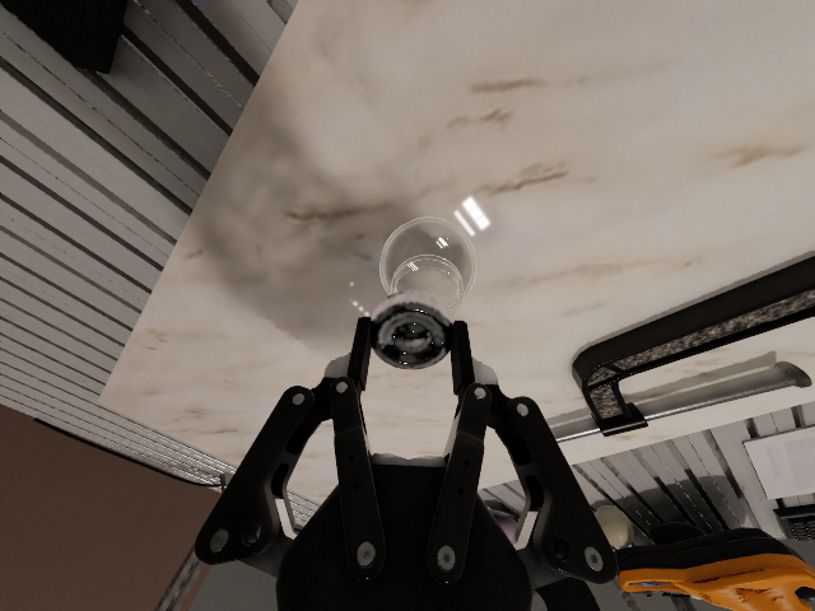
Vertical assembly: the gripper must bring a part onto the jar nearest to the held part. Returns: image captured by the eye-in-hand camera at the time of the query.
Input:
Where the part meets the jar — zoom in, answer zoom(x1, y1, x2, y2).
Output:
zoom(320, 240, 500, 420)
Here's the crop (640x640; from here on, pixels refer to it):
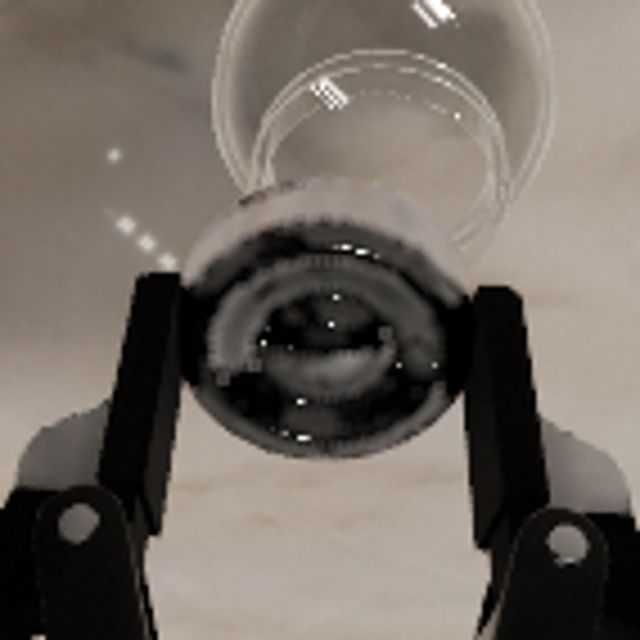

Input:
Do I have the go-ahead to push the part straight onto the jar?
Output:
Not yet. Tilt the part's tail end 4.0° to the left and 2.4° away from the viewer, pivoting on its leading end. Shift the part 8 mm to the right and 15 mm toward the viewer. Then slide it straight on.

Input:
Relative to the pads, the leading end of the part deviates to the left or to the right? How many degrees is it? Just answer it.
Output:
0.6° left

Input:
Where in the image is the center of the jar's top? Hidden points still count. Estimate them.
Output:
(377, 205)

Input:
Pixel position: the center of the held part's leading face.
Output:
(325, 305)

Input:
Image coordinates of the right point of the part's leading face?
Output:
(470, 311)

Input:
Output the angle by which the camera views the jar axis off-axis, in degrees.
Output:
30.9

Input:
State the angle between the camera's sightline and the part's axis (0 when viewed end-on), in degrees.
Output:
35.4

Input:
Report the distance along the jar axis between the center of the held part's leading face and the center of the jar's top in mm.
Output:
11 mm

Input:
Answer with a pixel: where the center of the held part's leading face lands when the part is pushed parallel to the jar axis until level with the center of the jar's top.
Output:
(329, 270)
